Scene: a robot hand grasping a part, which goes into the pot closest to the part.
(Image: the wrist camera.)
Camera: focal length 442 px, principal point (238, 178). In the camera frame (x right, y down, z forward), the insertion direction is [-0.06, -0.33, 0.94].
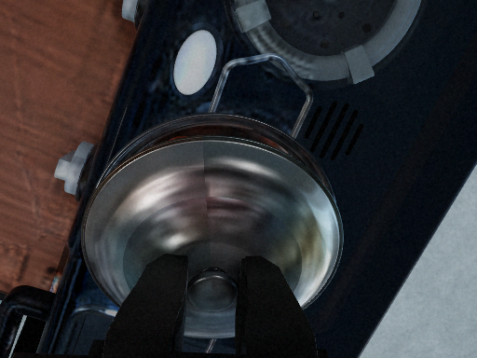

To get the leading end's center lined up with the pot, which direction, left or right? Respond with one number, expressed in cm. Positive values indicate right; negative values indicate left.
0.07
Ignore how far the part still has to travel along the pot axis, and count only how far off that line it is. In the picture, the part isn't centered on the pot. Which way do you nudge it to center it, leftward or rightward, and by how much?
Rightward, 0.7 mm
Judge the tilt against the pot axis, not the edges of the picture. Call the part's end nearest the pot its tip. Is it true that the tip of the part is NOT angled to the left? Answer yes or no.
yes
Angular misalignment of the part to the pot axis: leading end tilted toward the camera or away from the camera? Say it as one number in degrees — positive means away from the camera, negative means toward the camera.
-12.5
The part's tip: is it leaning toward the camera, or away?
toward
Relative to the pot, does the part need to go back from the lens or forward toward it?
Back from the lens, 2.1 mm.
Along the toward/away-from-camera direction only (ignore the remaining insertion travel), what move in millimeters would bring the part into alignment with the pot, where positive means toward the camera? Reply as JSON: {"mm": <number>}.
{"mm": -2.1}
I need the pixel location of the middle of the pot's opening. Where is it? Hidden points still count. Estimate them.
(215, 236)
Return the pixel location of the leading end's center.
(213, 248)
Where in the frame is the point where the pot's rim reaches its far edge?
(217, 336)
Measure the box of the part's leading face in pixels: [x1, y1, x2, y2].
[83, 133, 340, 333]
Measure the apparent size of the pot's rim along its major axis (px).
242 px
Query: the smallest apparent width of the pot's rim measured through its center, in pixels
218 px
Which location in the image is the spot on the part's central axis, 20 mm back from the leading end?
(212, 288)
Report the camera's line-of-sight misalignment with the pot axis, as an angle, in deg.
26.8°
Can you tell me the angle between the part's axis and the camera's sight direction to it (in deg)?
40.8°
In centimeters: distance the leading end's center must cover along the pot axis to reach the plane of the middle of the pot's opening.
1.39 cm
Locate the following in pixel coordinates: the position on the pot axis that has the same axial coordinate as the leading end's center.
(215, 253)
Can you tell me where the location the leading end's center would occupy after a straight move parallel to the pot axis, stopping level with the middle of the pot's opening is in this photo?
(213, 232)
